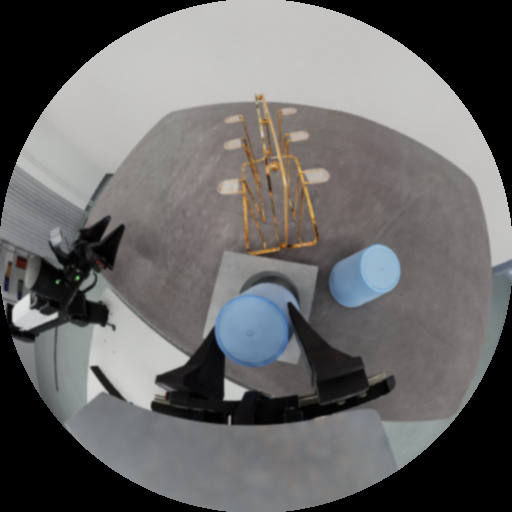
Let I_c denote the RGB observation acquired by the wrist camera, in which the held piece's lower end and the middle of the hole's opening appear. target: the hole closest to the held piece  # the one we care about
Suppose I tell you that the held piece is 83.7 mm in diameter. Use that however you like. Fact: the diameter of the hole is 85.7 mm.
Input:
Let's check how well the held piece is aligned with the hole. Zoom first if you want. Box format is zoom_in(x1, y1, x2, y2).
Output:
zoom_in(180, 220, 350, 390)
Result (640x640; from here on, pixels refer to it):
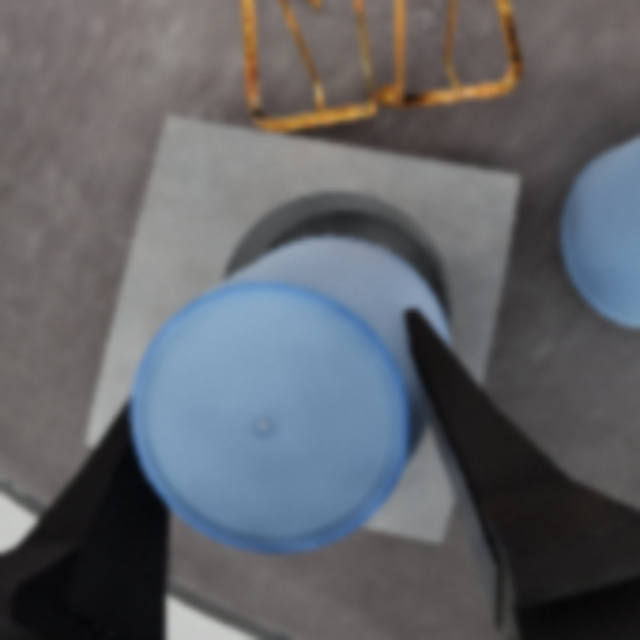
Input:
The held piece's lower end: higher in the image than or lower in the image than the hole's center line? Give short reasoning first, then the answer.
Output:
Leading end at [329, 355], hole at [333, 306]
Gap along the axis ≈ 8.0 mm
Pushed straight in, it lands at [332, 354]
Its miss has a component of 48.2 px down in the image
Scale that way ≈ 2.74 px/mm
Offset = 48.2 / 2.74 = 17.6 mm
Answer: Lower
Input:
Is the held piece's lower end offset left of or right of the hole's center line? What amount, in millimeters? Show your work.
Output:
Leading end at [329, 355], hole at [333, 306]
Gap along the axis ≈ 8.0 mm
Pushed straight in, it lands at [332, 354]
Its miss has a component of 1.4 px left
Scale that way ≈ 2.76 px/mm
Offset = 1.4 / 2.76 = 0.5 mm
Answer: Left, 0.5 mm
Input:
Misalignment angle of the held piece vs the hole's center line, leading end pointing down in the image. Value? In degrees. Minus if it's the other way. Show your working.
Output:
Leading end at [329, 355]
50 mm back along its center line: [308, 378]
If it were straight, that would be at [306, 361]
The difference has a component of 17.0 px down in the image
At about 3.57 px/mm, that's 17.0 / 3.57 = 4.8 mm
Its back end leans asin(4.8 / 50) = 6° that way, so its leading end points up in the image
Answer: -6
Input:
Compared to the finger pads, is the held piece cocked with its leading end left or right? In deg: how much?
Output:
0°
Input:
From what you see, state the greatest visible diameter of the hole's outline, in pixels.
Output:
234 px
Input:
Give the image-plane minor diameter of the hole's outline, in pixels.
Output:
230 px
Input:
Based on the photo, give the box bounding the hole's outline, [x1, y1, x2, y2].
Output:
[218, 191, 451, 423]
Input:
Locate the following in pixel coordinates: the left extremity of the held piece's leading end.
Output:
[213, 354]
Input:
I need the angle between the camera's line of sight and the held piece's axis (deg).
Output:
10°
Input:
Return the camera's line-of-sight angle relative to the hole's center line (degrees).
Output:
7°
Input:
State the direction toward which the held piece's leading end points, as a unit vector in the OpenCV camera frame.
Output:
[0.18, 0.20, 0.96]
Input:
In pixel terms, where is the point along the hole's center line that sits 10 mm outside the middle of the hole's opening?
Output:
[329, 305]
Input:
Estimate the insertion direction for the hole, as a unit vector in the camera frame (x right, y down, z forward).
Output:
[0.19, 0.29, 0.94]
